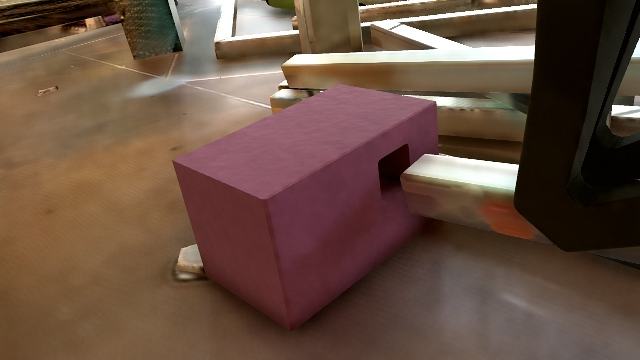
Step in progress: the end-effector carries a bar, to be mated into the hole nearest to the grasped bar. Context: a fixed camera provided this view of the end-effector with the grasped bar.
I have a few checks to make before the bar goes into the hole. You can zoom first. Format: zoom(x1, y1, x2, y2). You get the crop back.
zoom(310, 50, 550, 290)
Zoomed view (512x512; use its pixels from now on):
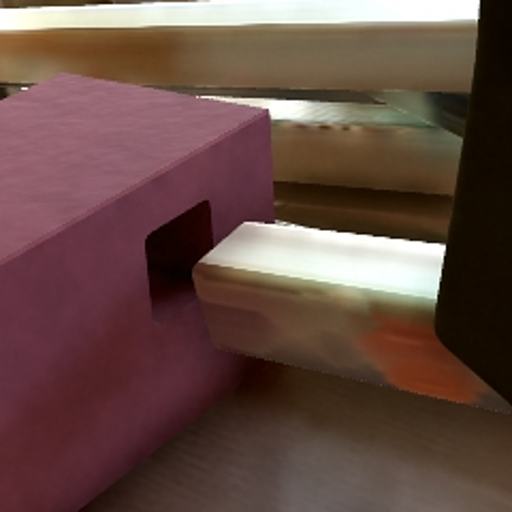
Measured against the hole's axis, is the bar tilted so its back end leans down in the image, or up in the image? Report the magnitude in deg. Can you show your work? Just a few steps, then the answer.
Leading end at (231, 285)
20 mm back along its center line: (377, 309)
If it were straight, that would be at (379, 330)
The difference has a component of 19.0 px up in the image
At about 9.1 px/mm, that's 19.0 / 9.1 = 2.1 mm
Its back end leans asin(2.1 / 20) = 6° that way, so its leading end points down in the image
Final answer: up, 6°
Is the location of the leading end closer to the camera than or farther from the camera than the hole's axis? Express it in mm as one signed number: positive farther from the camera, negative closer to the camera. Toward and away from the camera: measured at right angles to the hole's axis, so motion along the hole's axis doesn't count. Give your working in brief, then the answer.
Leading end at (231, 285), hole at (181, 262)
Gap along the axis ≈ 6.4 mm
Pushed straight in, it lands at (190, 272)
Its miss has a component of 11.5 px farther from the camera
Scale that way ≈ 4.65 px/mm
Offset = 11.5 / 4.65 = 2.5 mm
Final answer: 2.5
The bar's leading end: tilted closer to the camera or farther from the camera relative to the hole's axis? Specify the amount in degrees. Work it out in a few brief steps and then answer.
If it were straight, the bar would be seen about 57° from end-on
It's seen about 53° from end-on
Its back end leans 57 - 53 = 4° closer to the camera, so its leading end points farther from the camera
Final answer: farther, 4°
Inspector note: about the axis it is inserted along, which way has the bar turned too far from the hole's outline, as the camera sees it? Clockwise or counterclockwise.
counterclockwise
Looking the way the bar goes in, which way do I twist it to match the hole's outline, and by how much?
Clockwise, 7°
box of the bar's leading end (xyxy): [189, 218, 270, 352]
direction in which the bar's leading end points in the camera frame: [-0.66, -0.13, 0.74]
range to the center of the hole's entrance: 14.7 cm
